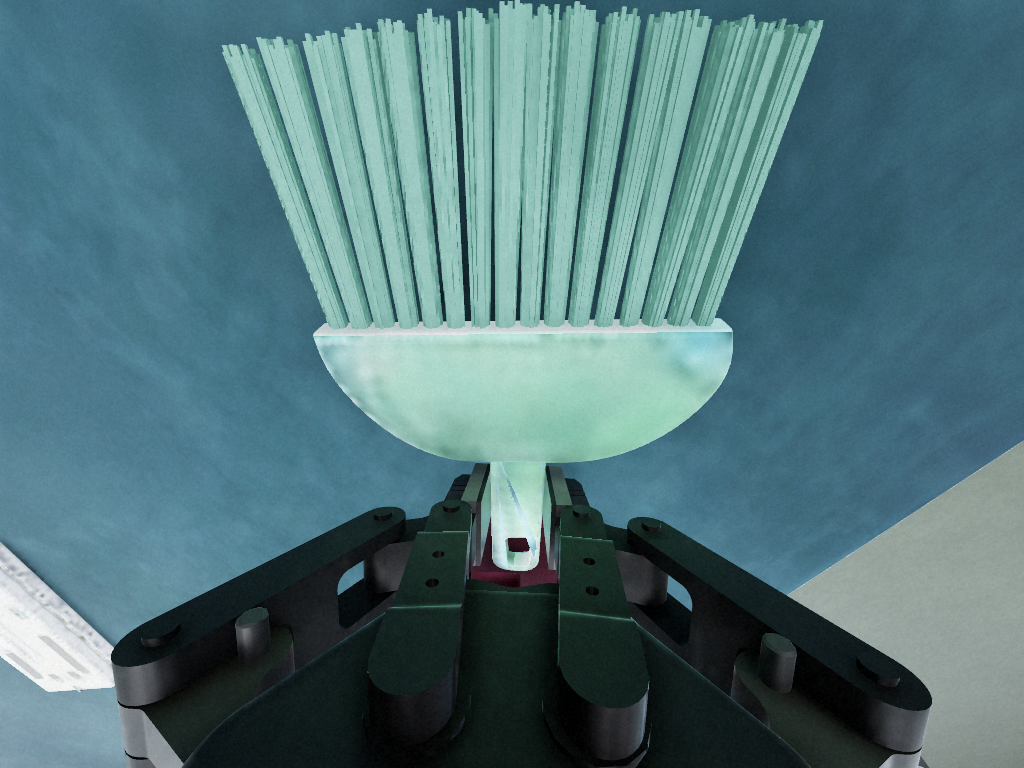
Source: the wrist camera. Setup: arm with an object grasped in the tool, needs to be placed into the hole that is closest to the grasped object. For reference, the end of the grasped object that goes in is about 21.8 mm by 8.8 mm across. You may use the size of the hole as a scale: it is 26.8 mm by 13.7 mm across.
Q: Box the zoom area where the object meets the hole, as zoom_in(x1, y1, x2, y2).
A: zoom_in(390, 420, 640, 670)
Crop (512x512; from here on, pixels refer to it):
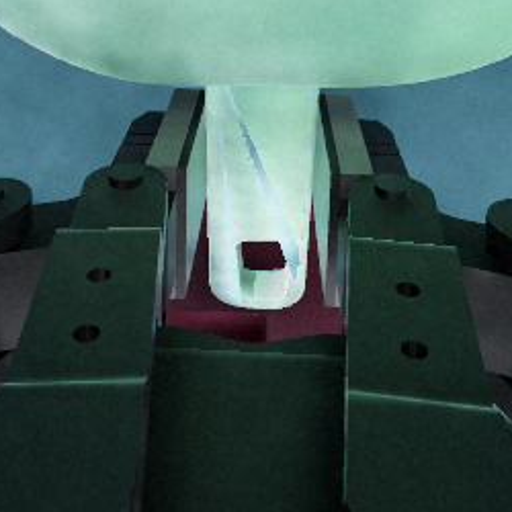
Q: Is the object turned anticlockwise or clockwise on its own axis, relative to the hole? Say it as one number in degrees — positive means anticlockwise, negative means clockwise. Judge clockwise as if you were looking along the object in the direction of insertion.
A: -1
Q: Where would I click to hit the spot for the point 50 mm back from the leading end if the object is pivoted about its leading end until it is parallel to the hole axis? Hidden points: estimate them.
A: (264, 128)
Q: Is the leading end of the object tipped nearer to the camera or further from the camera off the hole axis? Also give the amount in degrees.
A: Further, 8 deg
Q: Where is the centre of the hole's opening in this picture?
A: (208, 338)
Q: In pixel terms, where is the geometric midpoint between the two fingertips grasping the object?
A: (260, 152)
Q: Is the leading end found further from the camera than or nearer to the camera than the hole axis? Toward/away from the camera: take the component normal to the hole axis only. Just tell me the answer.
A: Further
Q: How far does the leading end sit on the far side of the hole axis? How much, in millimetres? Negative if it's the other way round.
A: +11.1
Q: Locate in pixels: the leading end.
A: (258, 293)
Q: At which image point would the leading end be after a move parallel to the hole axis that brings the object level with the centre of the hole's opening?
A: (258, 296)
